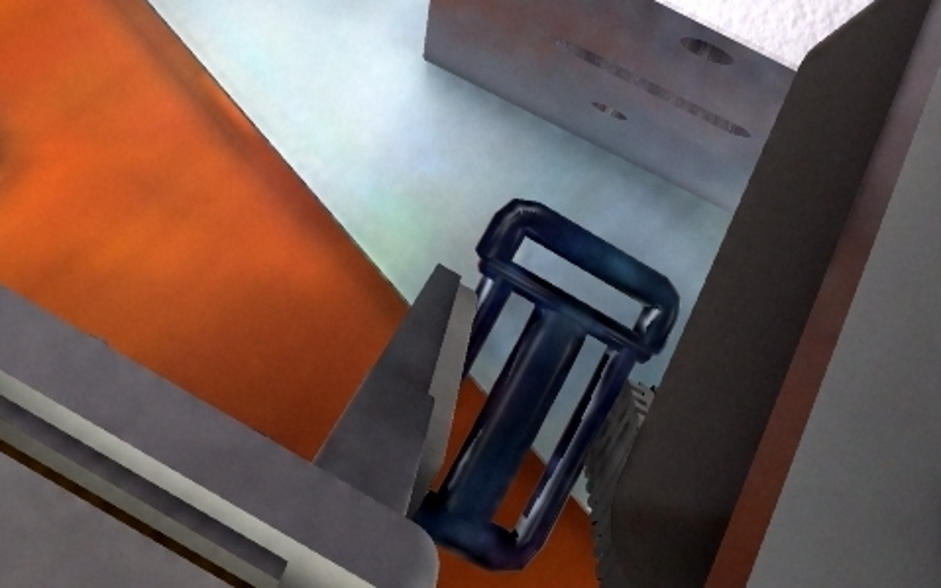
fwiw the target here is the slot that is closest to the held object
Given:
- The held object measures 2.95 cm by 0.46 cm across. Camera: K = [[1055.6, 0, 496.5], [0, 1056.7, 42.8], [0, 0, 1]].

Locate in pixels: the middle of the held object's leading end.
(602, 239)

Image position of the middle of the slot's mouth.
(648, 86)

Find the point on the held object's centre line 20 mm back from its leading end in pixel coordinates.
(531, 375)

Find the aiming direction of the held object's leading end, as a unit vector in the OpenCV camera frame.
[0.49, -0.85, 0.19]

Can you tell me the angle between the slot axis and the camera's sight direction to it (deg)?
77

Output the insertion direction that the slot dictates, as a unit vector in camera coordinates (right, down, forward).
[0.44, -0.88, 0.20]

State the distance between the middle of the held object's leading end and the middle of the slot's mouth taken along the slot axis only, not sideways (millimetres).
22.0

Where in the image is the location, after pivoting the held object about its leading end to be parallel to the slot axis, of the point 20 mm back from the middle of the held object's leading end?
(538, 379)

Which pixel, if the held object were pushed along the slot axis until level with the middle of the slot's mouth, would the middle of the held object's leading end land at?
(668, 95)

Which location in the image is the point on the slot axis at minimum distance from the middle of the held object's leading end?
(582, 230)

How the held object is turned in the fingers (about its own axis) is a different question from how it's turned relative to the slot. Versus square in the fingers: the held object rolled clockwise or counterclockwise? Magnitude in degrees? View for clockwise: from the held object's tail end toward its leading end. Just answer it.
12° clockwise

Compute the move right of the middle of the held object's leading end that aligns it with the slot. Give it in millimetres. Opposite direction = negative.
-3.0

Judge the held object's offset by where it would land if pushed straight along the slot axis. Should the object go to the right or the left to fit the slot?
It should go to the left.

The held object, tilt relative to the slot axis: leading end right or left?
Right

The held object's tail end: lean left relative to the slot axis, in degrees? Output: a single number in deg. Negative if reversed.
+3

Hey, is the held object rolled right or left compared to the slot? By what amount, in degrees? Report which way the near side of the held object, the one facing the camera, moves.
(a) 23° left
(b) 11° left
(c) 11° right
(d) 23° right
c
